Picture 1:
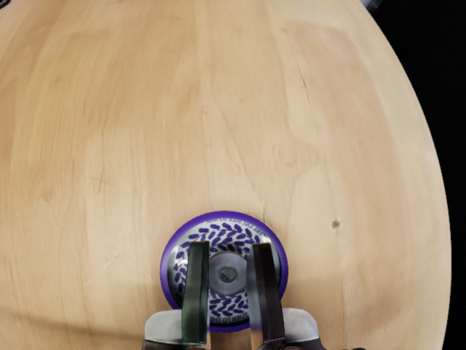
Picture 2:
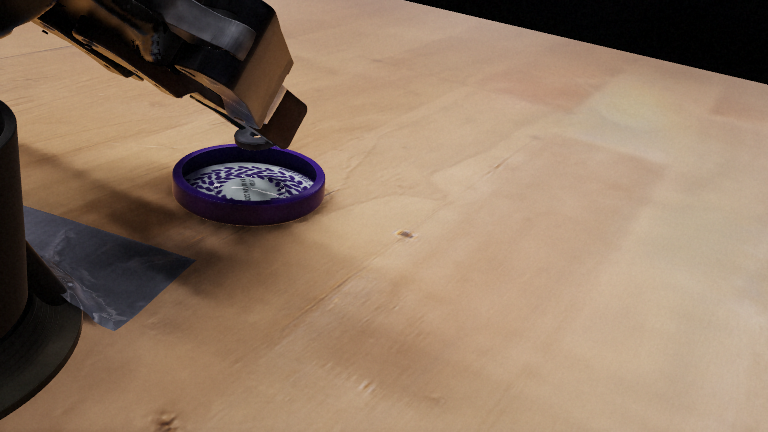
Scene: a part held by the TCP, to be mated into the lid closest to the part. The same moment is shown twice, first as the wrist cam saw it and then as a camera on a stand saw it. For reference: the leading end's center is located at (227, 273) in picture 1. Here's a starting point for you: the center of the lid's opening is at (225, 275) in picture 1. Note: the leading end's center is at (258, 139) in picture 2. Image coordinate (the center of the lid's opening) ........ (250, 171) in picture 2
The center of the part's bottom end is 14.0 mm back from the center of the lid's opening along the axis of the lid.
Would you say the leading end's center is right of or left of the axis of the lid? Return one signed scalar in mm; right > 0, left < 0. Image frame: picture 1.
-0.4
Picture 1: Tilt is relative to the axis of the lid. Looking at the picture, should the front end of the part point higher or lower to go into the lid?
lower
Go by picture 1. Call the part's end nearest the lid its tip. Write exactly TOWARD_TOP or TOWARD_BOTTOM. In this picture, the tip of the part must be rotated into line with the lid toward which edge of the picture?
TOWARD_BOTTOM
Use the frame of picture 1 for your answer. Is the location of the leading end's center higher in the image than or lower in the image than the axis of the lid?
higher
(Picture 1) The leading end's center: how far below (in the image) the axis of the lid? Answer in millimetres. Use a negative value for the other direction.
-4.6
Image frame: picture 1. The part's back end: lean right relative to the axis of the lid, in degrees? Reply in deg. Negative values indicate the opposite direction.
-2
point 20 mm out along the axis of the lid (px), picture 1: (229, 286)
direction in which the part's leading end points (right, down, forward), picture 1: [-0.09, 0.07, 0.99]
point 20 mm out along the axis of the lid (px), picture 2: (251, 129)
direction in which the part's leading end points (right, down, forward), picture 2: [0.01, 0.83, 0.55]
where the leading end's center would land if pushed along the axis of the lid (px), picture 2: (257, 168)
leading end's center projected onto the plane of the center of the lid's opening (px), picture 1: (224, 267)
